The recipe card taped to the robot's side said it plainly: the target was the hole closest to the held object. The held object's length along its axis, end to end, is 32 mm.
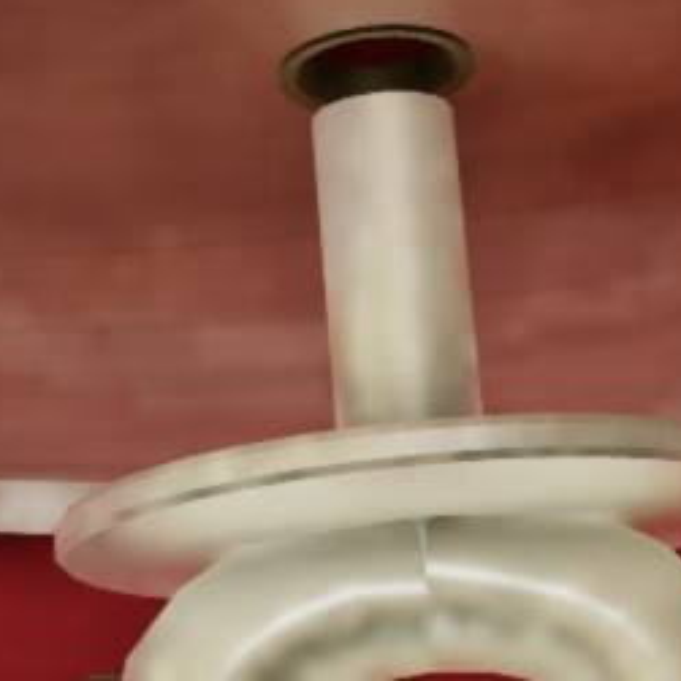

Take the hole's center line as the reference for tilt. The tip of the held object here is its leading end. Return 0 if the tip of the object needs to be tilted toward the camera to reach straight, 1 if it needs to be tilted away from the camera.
1
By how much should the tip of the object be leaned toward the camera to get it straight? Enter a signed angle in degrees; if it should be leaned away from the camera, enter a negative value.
-5°
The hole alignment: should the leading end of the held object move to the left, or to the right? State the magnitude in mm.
0.1 mm left
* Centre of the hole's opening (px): [376, 75]
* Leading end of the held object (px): [382, 114]
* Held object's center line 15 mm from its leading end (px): [416, 491]
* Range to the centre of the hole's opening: 11.5 cm
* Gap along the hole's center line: 1.6 mm
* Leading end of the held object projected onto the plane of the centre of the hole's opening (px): [378, 76]
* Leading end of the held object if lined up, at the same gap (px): [380, 113]
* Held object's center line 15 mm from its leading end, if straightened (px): [416, 482]
